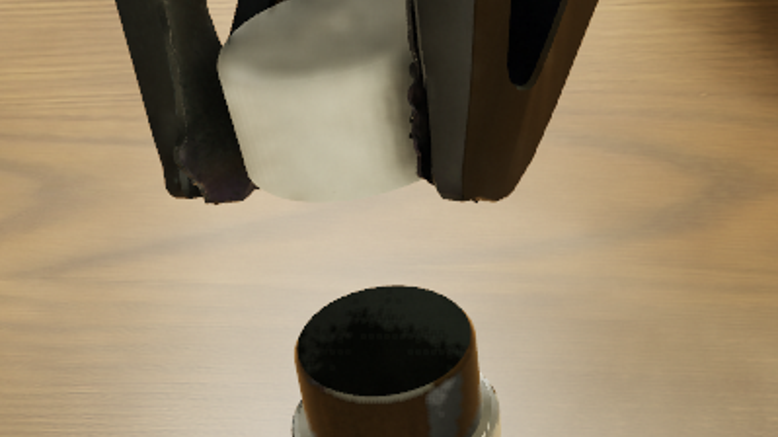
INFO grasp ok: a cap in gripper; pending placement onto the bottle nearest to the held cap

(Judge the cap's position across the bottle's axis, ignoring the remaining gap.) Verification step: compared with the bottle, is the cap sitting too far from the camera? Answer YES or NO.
YES

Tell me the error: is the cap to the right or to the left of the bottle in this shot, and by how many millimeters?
To the right, 1.3 millimeters

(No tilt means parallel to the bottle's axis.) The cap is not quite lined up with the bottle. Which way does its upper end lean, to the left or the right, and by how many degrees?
To the left, 6°

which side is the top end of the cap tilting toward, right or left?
left

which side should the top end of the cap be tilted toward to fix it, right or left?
right

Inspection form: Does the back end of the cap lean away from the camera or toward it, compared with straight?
The back end leans 4° away from the camera.

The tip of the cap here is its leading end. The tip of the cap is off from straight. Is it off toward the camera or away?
toward
